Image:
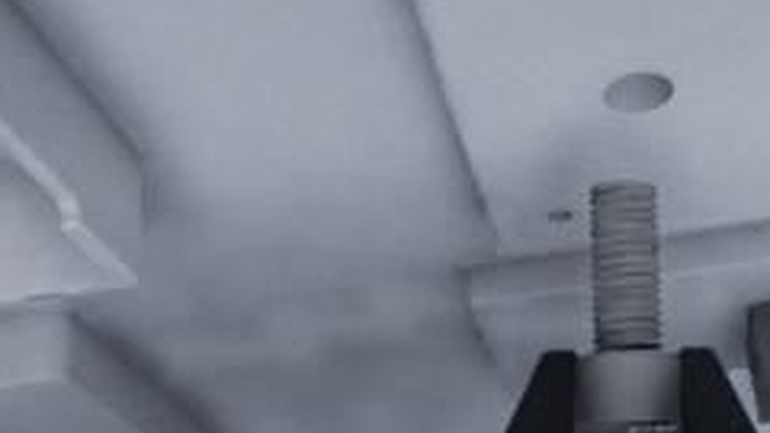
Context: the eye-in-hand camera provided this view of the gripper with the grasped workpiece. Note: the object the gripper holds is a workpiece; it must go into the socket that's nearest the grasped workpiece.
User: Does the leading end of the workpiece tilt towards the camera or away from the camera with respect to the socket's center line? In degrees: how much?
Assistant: Towards, 14.9 degrees

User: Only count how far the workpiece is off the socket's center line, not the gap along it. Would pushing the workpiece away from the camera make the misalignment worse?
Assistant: No

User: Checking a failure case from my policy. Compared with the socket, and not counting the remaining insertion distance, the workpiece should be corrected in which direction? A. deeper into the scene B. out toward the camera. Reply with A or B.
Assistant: A

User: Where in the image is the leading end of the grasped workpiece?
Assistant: (623, 188)

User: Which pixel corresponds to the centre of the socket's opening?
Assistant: (638, 94)

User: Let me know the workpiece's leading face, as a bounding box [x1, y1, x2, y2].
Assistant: [589, 180, 657, 197]

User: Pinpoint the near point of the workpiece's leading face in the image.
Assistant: (620, 180)

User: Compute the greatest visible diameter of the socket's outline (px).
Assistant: 70 px

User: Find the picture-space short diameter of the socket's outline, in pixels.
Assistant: 39 px

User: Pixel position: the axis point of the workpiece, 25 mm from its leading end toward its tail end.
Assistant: (629, 397)

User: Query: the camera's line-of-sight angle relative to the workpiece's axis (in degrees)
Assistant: 75.7 degrees

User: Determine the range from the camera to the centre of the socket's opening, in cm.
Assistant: 16.0 cm

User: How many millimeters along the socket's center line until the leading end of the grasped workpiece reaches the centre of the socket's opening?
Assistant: 15 mm

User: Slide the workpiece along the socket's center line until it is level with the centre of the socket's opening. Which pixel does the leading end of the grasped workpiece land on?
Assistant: (607, 84)
